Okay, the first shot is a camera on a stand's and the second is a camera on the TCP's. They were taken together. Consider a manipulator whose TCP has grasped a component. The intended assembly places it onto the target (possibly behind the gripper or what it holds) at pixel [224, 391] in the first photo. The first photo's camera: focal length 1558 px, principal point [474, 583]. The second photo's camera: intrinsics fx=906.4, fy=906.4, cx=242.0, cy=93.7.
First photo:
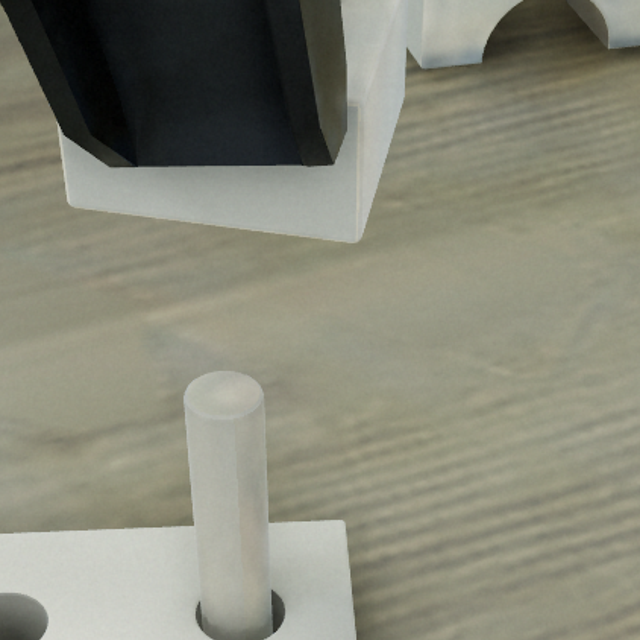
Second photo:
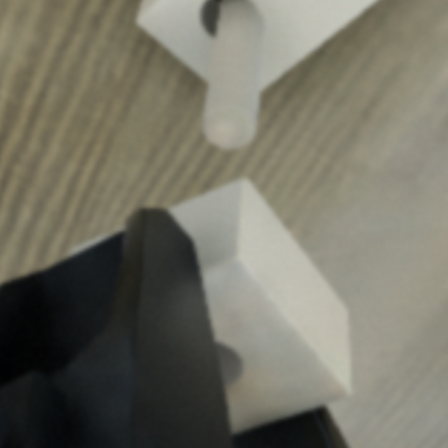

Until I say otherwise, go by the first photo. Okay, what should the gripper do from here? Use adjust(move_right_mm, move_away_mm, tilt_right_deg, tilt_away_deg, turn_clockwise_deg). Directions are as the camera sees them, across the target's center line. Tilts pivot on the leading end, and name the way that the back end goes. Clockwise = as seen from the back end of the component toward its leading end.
adjust(-3.6, -3.2, 0, 0, 0)
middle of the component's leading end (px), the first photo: [245, 152]
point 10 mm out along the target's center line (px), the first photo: [220, 320]
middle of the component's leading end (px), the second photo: [213, 279]
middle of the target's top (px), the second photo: [228, 130]
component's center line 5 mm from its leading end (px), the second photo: [210, 306]
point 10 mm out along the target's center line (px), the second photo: [224, 169]
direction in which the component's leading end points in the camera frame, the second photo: [0.06, -0.58, 0.81]
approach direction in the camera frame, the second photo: [0.06, -0.58, 0.81]
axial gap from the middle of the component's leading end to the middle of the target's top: 29 mm
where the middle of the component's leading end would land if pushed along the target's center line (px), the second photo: [227, 152]
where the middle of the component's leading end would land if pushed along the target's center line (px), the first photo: [255, 374]
